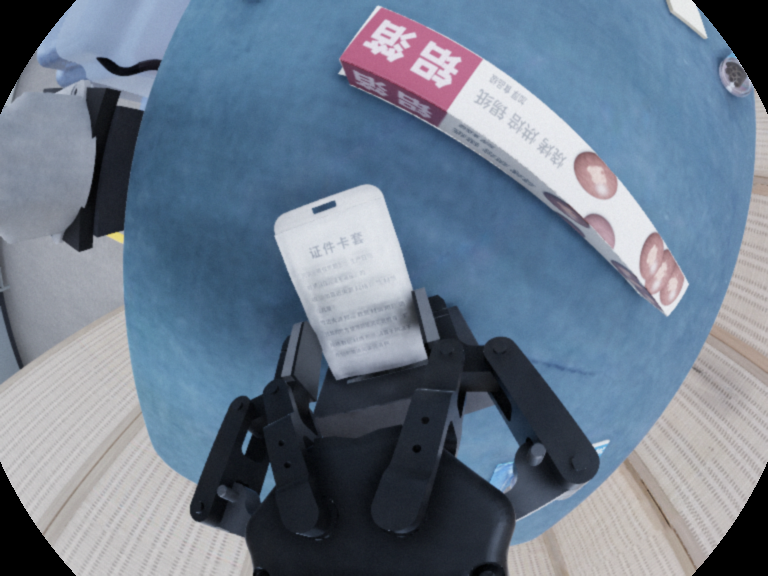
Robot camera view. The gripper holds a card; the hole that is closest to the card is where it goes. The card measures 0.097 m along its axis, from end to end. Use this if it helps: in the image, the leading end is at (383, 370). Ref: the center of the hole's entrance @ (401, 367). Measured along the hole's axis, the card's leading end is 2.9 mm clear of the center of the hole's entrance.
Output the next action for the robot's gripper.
Shift the card 10 mm right. Then guide it straight in.
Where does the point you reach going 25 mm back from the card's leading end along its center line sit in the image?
(368, 332)
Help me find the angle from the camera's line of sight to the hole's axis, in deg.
57
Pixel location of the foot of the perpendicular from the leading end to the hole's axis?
(400, 363)
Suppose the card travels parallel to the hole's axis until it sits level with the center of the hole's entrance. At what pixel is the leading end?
(384, 374)
